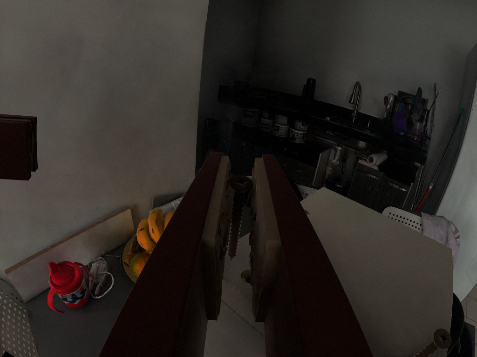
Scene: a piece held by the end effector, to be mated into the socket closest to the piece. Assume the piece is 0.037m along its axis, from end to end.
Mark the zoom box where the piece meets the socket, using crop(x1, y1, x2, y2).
crop(150, 180, 280, 310)
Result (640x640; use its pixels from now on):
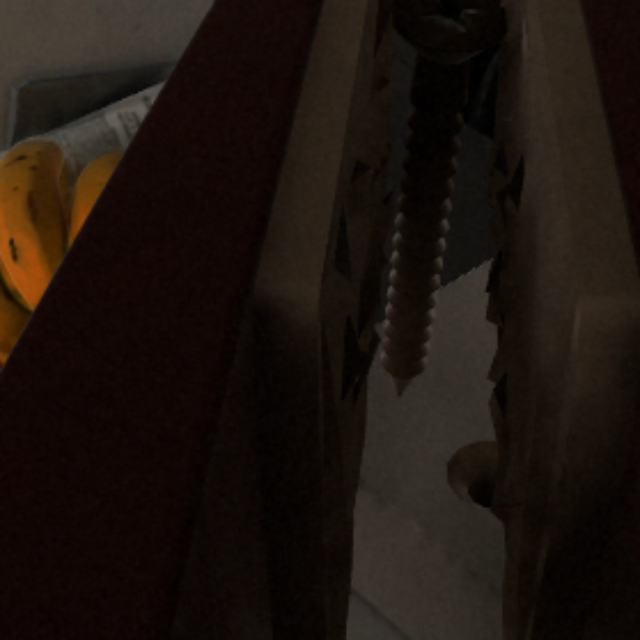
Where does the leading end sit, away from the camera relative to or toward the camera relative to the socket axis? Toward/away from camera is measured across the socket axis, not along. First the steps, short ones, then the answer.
Leading end at [398, 398], socket at [494, 475]
Gap along the axis ≈ 5.1 mm
Pushed straight in, it lands at [393, 440]
Its miss has a component of 17.7 px away from the camera
Scale that way ≈ 9.05 px/mm
Offset = 17.7 / 9.05 = 2.0 mm
=> Away
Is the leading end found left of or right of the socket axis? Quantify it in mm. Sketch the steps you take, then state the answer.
Leading end at [398, 398], socket at [494, 475]
Gap along the axis ≈ 5.1 mm
Pushed straight in, it lands at [393, 440]
Its miss has a component of 105.6 px left
Scale that way ≈ 12.5 px/mm
Offset = 105.6 / 12.5 = 8.4 mm
=> 8.4 mm left
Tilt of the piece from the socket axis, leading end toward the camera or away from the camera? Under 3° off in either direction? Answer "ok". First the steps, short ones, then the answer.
If it were straight, the piece would be seen about 44° from end-on
It's seen about 38° from end-on
Its top leans 44 - 38 = 6° toward the camera, so its leading end points away from the camera
=> Away
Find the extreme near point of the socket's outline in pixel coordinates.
[490, 505]
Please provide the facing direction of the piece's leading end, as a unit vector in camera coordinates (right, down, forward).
[-0.10, 0.84, 0.53]
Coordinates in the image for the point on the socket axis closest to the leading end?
[503, 433]
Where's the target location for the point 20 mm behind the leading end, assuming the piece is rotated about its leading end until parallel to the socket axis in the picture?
[425, 195]
